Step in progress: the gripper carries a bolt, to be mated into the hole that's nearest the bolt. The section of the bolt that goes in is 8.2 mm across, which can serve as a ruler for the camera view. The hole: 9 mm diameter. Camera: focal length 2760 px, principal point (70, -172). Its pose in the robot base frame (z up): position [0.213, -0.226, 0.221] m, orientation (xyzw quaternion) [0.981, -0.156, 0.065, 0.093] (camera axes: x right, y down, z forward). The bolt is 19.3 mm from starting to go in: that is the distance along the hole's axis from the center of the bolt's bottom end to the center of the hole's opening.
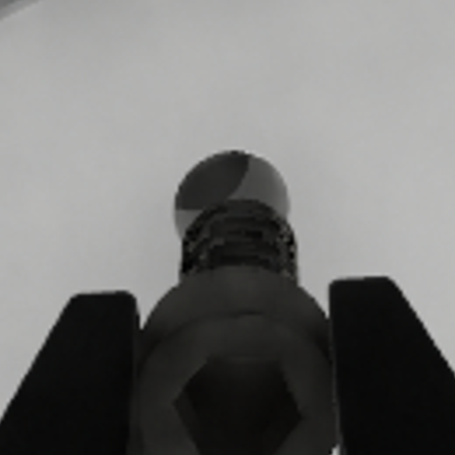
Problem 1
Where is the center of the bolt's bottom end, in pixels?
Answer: (239, 252)

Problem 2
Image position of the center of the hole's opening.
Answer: (231, 208)

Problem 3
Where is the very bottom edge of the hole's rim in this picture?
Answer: (231, 264)

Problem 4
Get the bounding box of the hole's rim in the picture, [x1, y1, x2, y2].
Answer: [174, 152, 288, 264]

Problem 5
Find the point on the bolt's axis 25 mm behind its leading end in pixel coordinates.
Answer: (237, 389)

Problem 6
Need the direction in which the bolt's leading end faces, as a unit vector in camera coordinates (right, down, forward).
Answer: [0.06, -0.18, 0.98]

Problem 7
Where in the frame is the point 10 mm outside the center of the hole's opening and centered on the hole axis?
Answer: (260, 248)

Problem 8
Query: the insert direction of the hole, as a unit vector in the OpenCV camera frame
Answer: [-0.16, -0.16, 0.97]

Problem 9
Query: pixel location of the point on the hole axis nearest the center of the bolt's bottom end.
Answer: (290, 289)

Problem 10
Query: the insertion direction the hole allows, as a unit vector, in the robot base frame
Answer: [0.00, 0.00, -1.00]

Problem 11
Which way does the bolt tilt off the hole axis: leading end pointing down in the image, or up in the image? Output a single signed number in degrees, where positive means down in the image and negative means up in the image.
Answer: -1

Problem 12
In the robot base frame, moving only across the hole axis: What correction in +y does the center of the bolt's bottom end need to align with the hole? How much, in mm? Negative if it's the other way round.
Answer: -4

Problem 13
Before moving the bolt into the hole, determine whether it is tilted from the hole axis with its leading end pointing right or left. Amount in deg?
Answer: Right, 13°

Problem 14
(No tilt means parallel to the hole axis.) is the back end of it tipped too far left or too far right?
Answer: left

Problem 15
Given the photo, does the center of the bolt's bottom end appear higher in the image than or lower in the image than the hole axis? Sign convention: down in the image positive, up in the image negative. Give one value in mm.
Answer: -3

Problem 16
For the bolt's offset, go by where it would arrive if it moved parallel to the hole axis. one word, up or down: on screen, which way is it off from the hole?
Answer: up

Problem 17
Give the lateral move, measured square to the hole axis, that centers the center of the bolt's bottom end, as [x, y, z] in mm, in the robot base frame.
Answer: [2.6, -3.9, 0.0]

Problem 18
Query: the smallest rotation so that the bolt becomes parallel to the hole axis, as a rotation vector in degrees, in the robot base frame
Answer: [3, 12, 0]
